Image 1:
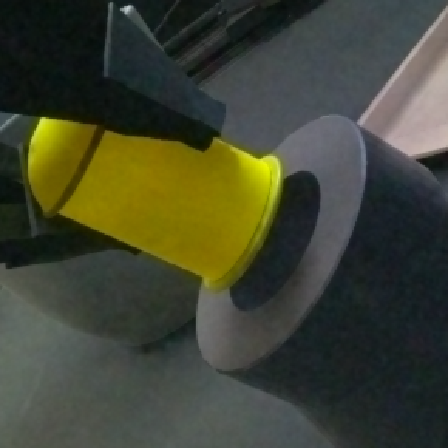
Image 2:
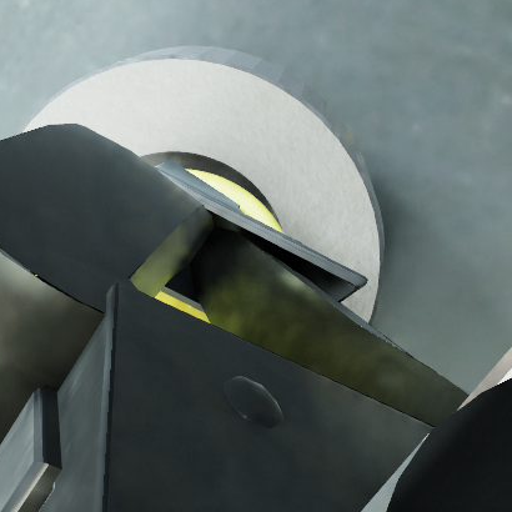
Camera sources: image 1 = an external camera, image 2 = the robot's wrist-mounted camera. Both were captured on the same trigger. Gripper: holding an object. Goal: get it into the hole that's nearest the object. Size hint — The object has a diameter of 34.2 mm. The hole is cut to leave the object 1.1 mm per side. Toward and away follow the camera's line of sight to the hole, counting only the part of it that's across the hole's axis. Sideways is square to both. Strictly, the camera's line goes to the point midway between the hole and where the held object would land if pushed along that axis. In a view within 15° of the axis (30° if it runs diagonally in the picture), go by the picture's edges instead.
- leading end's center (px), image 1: (245, 225)
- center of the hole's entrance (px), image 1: (273, 239)
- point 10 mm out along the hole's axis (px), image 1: (238, 221)
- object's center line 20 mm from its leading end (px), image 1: (166, 188)
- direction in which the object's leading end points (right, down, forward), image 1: [0.82, 0.39, 0.42]
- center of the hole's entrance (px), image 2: (176, 260)
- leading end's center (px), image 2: (185, 275)
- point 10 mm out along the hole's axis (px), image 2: (166, 279)
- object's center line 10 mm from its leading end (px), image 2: (170, 299)
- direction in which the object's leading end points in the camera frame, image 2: [0.21, -0.28, 0.94]
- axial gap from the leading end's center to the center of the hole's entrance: 9 mm
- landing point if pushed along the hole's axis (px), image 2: (193, 258)
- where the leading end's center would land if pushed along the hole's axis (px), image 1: (277, 241)
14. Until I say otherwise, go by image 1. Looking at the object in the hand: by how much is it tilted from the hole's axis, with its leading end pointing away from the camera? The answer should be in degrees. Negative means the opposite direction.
-5
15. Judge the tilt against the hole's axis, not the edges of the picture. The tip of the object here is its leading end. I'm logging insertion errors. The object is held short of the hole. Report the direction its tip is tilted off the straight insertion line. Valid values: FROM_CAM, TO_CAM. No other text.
TO_CAM
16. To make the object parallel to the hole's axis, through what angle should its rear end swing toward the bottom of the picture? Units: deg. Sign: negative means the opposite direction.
-2
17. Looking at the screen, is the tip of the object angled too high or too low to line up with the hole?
Too high
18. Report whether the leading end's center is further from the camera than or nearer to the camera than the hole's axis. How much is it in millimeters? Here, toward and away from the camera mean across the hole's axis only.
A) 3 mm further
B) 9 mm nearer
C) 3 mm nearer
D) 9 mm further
C
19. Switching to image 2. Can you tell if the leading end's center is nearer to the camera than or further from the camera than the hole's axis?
nearer
